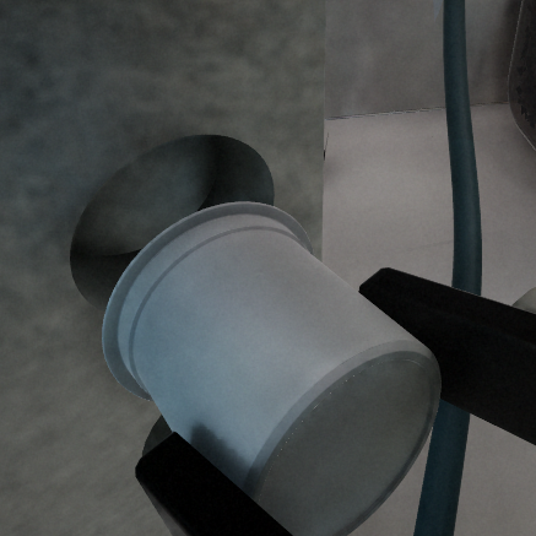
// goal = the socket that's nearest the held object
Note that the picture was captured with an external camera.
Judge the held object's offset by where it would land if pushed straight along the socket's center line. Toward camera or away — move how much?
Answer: 5.0 mm toward the camera.

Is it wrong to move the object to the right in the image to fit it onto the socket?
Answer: No

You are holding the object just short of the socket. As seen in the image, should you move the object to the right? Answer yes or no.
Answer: Yes

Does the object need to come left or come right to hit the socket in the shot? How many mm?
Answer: Right, 4.3 mm

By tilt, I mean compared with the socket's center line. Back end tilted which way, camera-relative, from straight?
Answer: Toward the camera.

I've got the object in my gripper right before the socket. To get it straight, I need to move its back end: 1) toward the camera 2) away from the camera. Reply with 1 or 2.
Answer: 2
